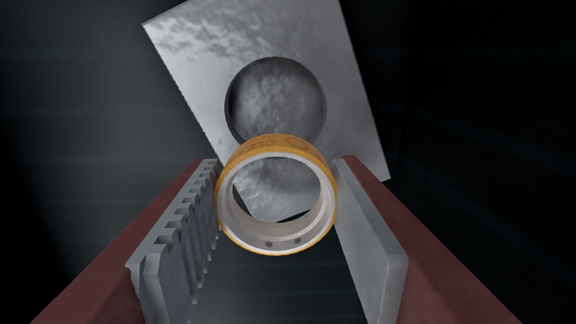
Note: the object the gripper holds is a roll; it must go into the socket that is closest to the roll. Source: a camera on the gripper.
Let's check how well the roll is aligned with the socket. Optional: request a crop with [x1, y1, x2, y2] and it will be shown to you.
[100, 24, 400, 324]
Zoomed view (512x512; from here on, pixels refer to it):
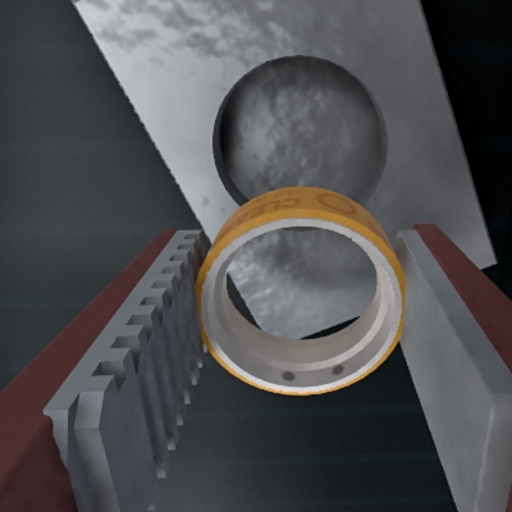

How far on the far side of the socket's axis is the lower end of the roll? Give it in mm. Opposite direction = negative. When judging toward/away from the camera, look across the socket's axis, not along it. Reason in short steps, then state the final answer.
Leading end at [302, 273], socket at [301, 150]
Gap along the axis ≈ 16.0 mm
Pushed straight in, it lands at [301, 240]
Its miss has a component of 90.4 px to the far side
Scale that way ≈ 4.5 px/mm
Offset = 90.4 / 4.5 = 20.1 mm
Answer: 20.1
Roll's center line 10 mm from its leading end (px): [302, 301]
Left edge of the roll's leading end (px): [209, 275]
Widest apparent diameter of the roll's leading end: 183 px
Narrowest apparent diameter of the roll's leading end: 163 px
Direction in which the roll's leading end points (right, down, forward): [-0.04, -0.38, 0.93]
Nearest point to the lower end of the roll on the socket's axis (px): [301, 168]
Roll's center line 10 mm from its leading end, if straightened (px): [302, 301]
